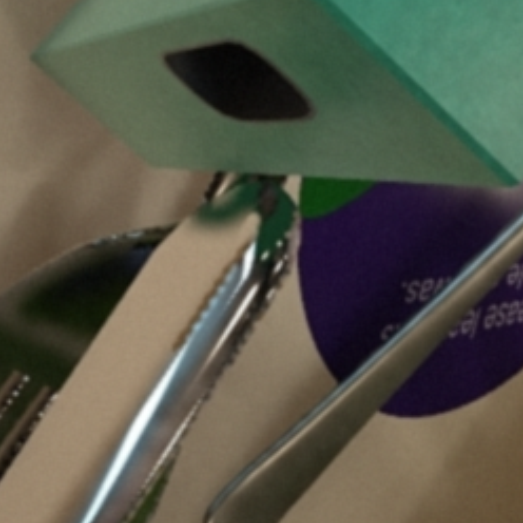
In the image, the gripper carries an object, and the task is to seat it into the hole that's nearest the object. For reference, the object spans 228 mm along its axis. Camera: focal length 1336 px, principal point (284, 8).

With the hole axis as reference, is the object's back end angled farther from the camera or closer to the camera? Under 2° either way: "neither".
Closer
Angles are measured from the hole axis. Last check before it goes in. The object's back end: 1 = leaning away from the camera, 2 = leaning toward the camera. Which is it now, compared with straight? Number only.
2
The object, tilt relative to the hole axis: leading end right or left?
Left
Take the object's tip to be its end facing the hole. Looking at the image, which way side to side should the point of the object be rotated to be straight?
Right
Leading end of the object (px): (265, 193)
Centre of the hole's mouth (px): (234, 84)
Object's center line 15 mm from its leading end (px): (164, 344)
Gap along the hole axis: 0.59 cm
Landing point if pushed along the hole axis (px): (306, 139)
